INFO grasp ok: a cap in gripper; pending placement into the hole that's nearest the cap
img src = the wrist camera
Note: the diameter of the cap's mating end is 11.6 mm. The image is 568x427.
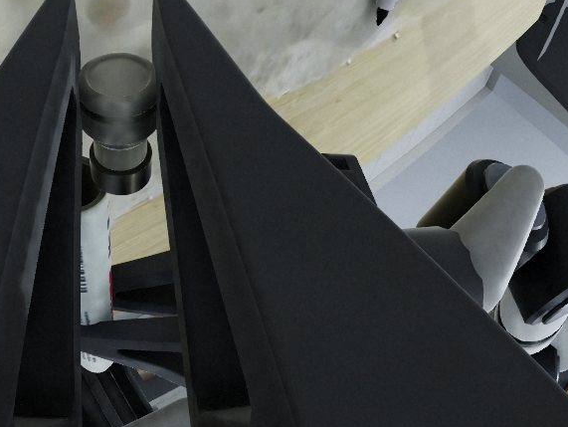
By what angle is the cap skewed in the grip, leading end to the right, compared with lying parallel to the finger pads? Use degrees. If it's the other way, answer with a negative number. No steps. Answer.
-1
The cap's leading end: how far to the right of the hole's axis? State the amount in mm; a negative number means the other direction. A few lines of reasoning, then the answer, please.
Leading end at (121, 172), hole at (71, 182)
Gap along the axis ≈ 2.8 mm
Pushed straight in, it lands at (121, 181)
Its miss has a component of 49.6 px to the right
Scale that way ≈ 5.09 px/mm
Offset = 49.6 / 5.09 = 9.7 mm
Answer: 9.7
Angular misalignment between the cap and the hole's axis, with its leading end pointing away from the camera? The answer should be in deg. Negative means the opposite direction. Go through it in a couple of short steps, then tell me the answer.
Leading end at (121, 172)
20 mm back along its center line: (119, 95)
If it were straight, that would be at (121, 96)
The difference has a component of 0.8 px further from the camera
At about 4.16 px/mm, that's 0.8 / 4.16 = 0.2 mm
Its rear end leans asin(0.2 / 20) = 1° that way, so its leading end points nearer to the camera
Answer: -1
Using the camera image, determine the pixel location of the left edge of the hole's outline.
(40, 183)
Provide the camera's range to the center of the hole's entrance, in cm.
9.7 cm
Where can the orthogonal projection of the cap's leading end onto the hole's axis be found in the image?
(70, 173)
